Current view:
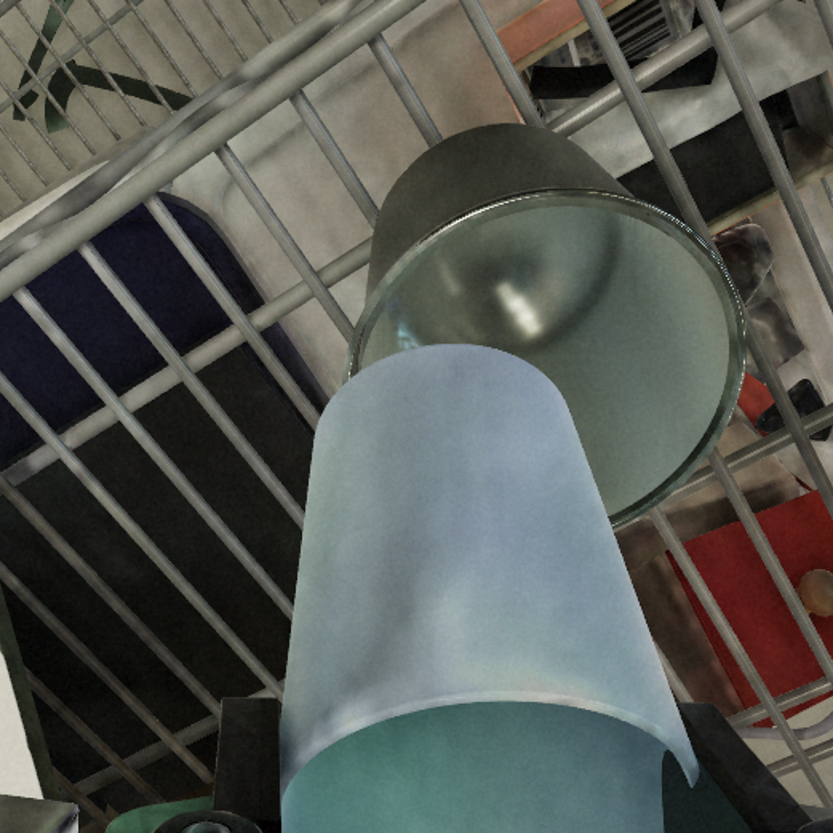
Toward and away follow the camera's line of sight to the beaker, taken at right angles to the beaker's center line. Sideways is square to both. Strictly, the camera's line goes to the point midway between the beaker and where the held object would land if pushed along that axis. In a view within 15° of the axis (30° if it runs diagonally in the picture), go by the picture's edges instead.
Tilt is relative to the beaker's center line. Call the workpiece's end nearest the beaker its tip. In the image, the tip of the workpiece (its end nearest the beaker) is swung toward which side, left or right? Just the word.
right
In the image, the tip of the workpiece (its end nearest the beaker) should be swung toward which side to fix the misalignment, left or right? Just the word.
left
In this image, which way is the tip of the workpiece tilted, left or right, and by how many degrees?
Right, 4.3 degrees
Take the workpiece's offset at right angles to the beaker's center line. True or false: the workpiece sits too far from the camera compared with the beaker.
False
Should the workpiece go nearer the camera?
No
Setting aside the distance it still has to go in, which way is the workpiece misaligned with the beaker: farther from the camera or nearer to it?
Nearer
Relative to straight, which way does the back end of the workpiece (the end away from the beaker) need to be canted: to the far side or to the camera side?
Camera side
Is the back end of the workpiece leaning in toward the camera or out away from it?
away
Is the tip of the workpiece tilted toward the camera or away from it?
toward
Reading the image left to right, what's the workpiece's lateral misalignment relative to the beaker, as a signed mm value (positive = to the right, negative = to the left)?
-18.4 mm
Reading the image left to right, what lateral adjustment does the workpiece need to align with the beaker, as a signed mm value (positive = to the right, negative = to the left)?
+18.4 mm
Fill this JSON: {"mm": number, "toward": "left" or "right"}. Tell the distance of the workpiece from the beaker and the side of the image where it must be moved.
{"mm": 18.4, "toward": "right"}
